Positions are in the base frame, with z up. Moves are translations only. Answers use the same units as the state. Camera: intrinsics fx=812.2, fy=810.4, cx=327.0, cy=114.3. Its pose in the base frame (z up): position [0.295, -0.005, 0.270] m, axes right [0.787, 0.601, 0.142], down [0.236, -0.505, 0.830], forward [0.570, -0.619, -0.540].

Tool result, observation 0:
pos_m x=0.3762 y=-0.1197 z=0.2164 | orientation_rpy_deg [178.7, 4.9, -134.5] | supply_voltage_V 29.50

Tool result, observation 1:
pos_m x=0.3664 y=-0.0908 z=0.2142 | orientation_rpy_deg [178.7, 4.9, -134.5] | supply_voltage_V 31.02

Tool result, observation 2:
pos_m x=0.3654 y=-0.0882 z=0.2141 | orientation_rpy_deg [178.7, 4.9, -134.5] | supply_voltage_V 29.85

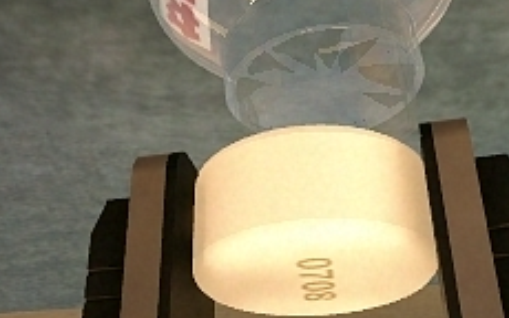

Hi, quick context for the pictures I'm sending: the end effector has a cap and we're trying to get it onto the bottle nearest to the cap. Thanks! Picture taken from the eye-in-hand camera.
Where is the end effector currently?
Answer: x=0.3654 y=-0.0882 z=0.2141
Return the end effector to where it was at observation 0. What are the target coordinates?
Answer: x=0.3762 y=-0.1197 z=0.2164
